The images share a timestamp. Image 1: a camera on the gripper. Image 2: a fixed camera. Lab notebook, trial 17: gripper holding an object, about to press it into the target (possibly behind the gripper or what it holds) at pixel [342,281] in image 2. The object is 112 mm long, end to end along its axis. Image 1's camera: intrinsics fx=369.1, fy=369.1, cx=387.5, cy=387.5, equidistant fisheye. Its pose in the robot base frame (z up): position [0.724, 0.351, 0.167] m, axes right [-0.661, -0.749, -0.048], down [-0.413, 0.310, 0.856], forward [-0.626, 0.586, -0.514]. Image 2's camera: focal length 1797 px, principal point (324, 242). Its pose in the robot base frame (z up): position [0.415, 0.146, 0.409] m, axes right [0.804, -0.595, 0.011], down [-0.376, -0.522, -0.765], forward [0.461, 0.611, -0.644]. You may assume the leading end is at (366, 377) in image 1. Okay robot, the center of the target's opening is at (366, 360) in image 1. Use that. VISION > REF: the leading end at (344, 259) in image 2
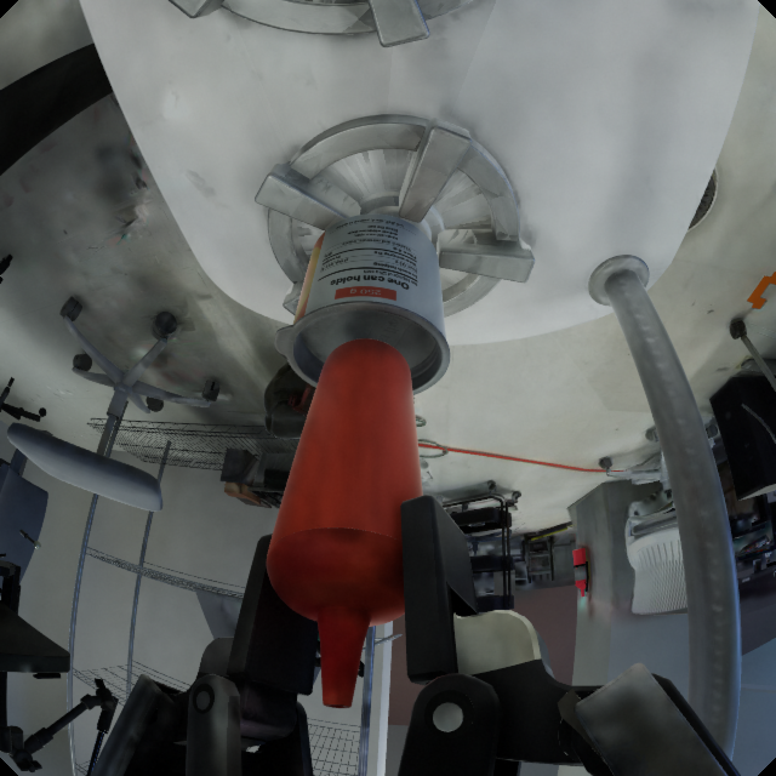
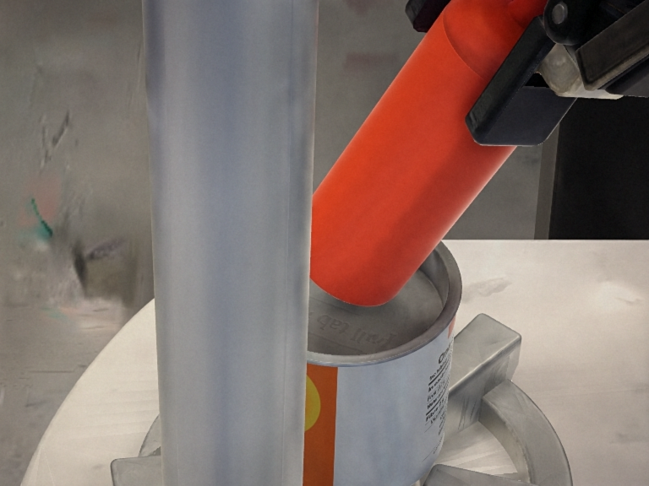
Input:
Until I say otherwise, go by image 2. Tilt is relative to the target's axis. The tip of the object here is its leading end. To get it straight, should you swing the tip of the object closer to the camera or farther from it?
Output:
closer

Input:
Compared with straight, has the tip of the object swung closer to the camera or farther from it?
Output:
farther

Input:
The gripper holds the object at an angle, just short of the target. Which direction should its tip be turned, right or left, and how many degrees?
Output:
Right, 27 degrees

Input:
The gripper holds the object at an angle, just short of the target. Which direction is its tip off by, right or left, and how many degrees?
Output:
Left, 27 degrees

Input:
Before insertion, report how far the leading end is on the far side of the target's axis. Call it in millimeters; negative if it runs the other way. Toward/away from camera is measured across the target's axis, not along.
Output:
-0.6

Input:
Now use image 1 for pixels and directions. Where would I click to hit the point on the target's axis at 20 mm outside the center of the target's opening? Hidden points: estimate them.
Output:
(362, 404)

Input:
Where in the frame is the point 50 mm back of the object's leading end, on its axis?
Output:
(356, 469)

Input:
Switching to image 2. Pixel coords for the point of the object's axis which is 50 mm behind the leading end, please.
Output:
(436, 137)

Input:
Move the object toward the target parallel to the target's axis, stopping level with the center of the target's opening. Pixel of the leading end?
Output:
(343, 282)

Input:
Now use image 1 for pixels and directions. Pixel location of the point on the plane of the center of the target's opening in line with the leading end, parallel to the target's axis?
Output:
(368, 359)
